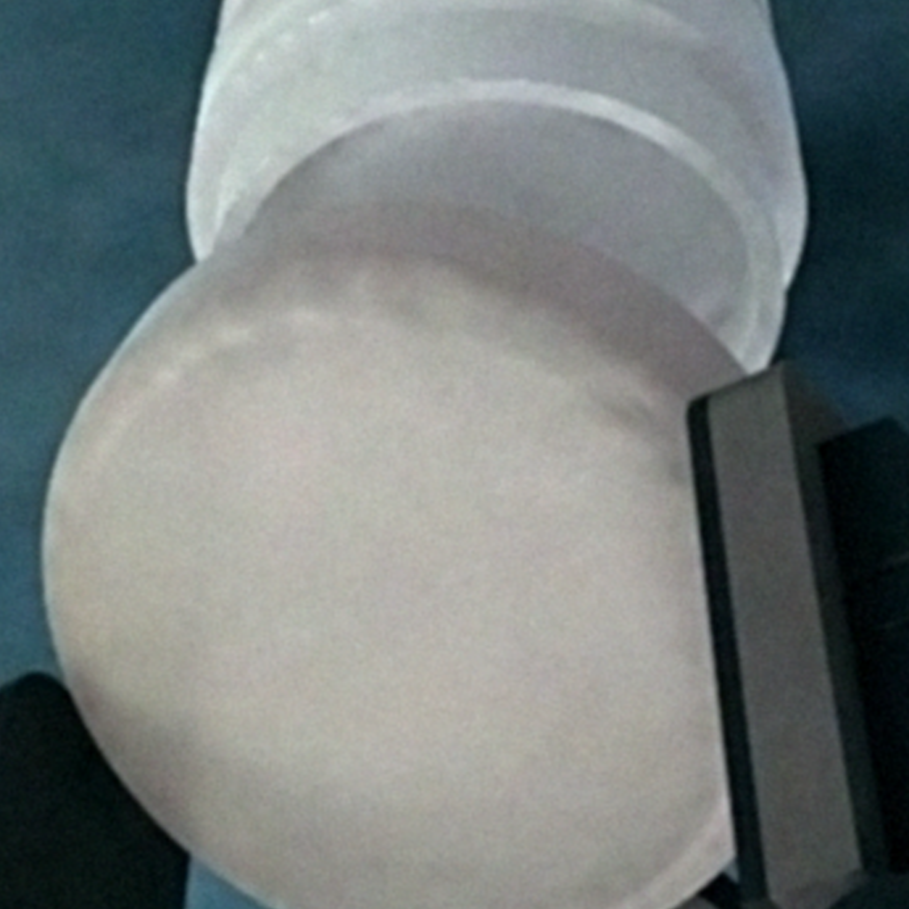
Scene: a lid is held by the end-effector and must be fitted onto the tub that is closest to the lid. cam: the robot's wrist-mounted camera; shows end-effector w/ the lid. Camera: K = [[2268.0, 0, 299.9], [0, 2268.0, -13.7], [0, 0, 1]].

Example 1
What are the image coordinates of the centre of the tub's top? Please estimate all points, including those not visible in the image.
(493, 306)
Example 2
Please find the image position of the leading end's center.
(439, 549)
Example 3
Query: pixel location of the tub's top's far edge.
(489, 502)
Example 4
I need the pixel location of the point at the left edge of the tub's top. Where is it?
(207, 299)
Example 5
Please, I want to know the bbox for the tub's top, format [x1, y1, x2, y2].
[209, 82, 778, 499]
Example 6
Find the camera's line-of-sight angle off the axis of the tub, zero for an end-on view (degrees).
44 degrees
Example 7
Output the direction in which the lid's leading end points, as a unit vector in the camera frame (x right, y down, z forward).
[0.28, -0.27, 0.92]
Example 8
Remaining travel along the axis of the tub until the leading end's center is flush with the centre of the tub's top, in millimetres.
16.1 mm
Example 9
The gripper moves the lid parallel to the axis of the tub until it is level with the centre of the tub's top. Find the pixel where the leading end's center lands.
(442, 390)
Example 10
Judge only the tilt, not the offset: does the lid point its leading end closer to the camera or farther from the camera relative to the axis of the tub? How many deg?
Farther, 19 degrees
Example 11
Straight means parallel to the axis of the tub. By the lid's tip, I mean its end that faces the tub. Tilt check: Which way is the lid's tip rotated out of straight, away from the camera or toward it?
The tip is rotated 19° away from the camera.
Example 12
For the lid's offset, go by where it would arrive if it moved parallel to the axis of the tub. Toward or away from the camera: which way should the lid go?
Toward the camera
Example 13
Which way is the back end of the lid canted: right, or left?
It's canted left.
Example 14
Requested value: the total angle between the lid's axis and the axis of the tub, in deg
23 degrees
